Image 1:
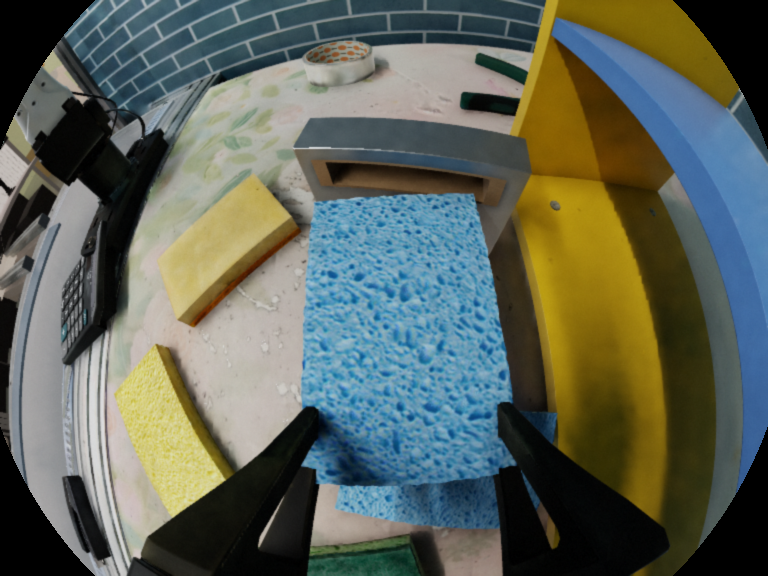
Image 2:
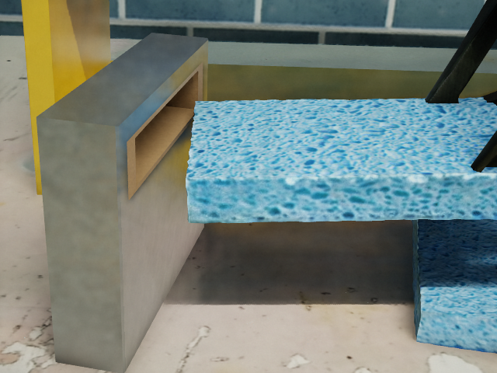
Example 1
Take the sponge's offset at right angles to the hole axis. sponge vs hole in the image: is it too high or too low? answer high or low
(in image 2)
low

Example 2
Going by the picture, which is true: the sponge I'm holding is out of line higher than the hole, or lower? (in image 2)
lower

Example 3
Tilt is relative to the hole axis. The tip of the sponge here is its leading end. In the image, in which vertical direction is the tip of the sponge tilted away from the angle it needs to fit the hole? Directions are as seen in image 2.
Down

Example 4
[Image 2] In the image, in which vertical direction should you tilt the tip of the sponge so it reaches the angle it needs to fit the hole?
Up

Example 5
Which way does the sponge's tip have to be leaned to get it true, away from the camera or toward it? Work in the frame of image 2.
Away
